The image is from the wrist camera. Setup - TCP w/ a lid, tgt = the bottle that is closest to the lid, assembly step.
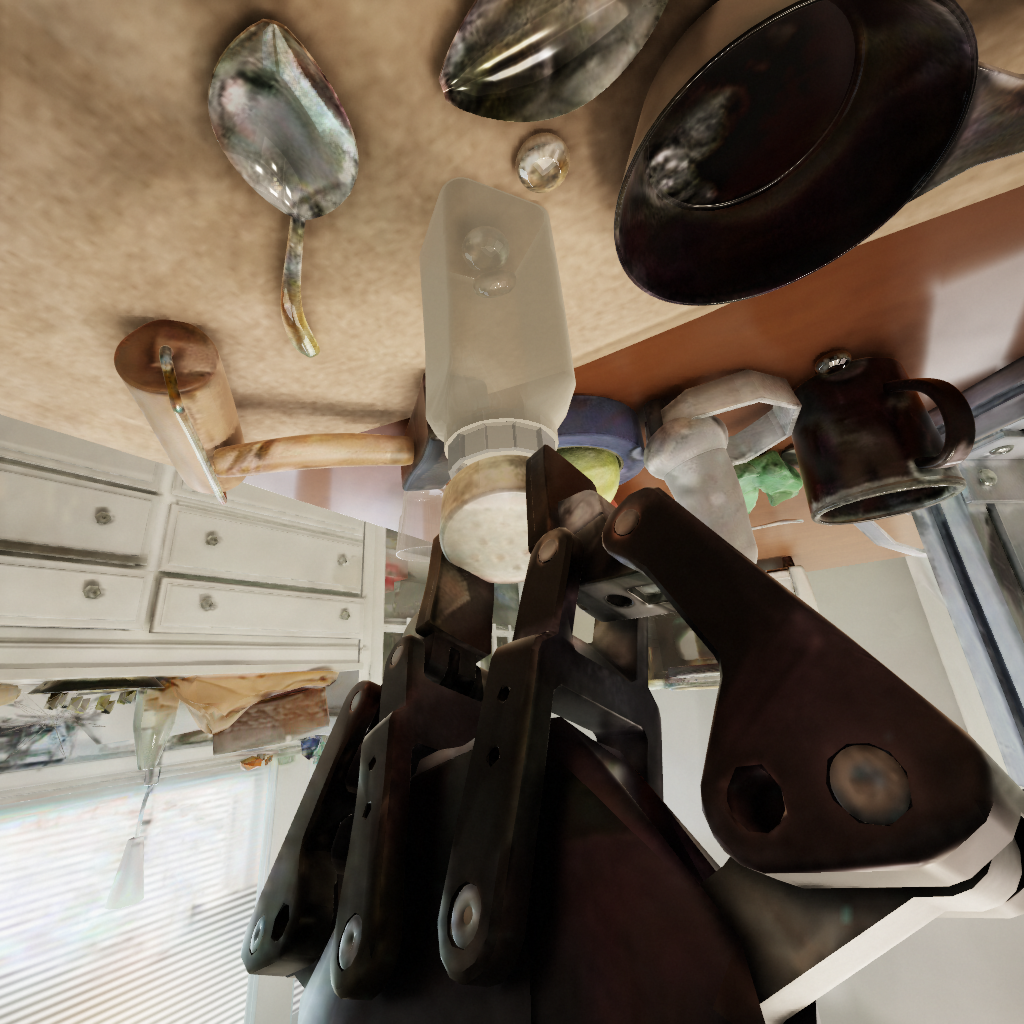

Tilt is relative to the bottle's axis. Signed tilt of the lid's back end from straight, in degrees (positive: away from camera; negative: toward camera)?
-25°
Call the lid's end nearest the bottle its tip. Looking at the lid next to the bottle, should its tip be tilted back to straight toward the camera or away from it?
Its tip should be tilted back toward the camera.
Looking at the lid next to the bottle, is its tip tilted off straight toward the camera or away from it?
Its tip is tilted off away from the camera.
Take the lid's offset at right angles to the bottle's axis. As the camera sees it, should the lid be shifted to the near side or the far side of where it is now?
the far side
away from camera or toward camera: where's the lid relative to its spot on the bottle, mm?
toward camera, 1.5 mm
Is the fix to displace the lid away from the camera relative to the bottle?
Yes
